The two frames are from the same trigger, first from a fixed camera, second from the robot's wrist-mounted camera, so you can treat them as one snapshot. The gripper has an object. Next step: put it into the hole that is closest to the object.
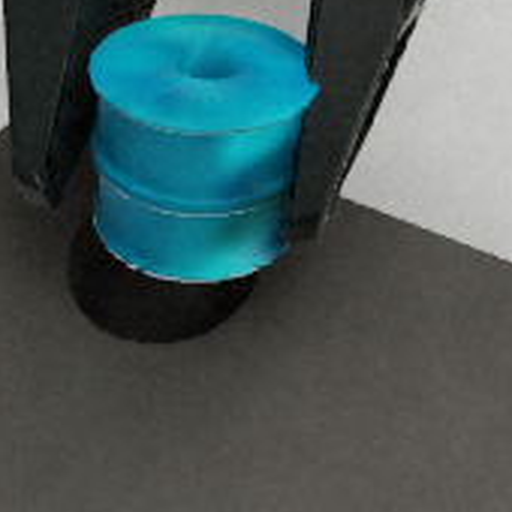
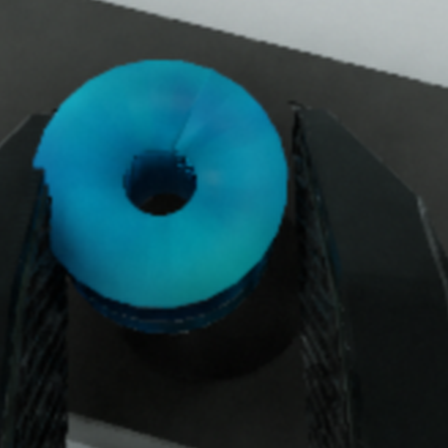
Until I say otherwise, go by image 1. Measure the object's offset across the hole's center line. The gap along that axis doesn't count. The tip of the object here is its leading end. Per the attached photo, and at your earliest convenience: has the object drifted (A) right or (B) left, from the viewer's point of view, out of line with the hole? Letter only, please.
A
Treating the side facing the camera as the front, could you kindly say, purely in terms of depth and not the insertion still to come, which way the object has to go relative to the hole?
Toward the back
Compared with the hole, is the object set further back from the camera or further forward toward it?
Further forward
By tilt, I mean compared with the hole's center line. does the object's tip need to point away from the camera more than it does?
yes
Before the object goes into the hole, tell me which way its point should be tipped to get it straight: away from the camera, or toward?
Away
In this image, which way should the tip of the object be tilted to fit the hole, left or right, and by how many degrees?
Right, 2 degrees
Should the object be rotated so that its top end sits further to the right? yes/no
no
